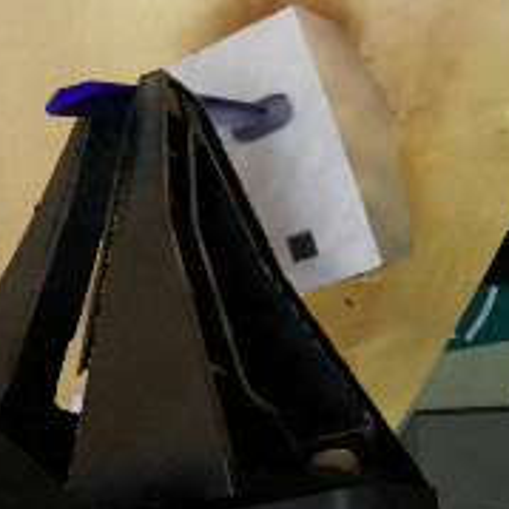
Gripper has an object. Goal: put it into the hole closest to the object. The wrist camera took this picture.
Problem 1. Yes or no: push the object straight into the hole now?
No. Tilt the object's tail end 4.0° further from the camera, pivoting on its leading end. Then slide it straight in.
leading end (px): (253, 117)
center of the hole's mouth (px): (260, 117)
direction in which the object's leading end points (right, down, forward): [0.49, 0.05, 0.87]
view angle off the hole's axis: 25.5°
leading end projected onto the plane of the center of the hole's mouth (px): (257, 118)
